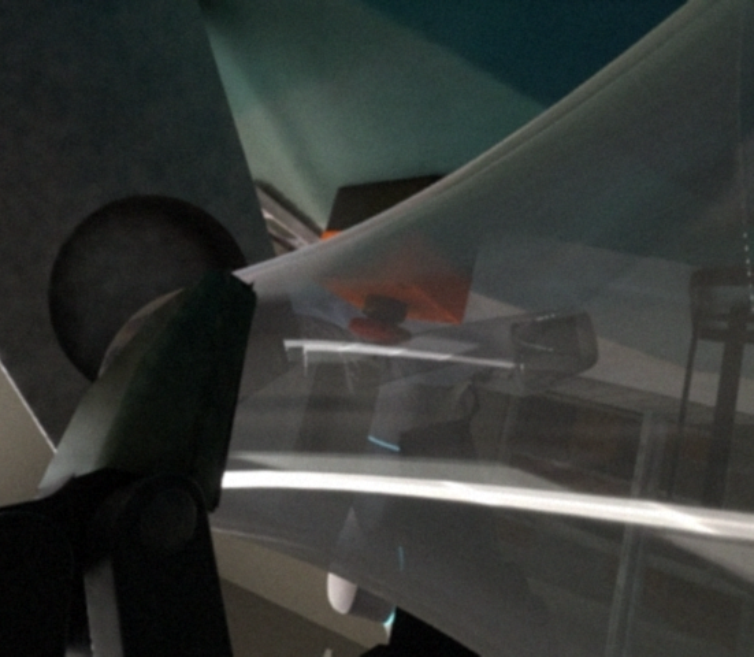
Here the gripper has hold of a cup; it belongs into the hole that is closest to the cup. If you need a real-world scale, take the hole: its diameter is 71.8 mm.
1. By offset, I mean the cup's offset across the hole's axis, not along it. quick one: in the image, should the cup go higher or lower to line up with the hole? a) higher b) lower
a

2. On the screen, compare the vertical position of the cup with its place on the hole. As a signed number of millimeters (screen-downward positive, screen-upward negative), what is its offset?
+27.3 mm

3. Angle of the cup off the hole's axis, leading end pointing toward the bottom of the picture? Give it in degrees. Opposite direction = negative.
12.6

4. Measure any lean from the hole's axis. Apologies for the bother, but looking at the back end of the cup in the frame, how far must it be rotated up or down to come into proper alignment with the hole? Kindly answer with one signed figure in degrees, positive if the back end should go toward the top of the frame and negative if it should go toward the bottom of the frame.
-12.6°

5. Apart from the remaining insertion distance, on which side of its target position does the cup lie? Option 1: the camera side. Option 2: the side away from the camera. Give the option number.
2

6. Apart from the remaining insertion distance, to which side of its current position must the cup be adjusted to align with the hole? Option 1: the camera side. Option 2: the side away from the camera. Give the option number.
1

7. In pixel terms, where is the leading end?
(211, 396)

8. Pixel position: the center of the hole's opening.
(168, 300)

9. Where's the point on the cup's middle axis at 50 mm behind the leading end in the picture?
(324, 395)

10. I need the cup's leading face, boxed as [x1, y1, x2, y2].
[93, 289, 292, 514]

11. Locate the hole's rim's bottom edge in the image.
(136, 400)

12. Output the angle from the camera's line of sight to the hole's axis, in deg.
23.2 degrees

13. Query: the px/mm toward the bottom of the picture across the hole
2.8

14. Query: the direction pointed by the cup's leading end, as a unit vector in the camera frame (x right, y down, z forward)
[-0.72, 0.12, 0.69]

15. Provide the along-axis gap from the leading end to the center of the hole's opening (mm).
24.1 mm

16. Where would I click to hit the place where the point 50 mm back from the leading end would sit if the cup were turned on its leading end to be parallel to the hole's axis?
(317, 442)

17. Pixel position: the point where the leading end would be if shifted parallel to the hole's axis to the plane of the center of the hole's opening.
(178, 382)
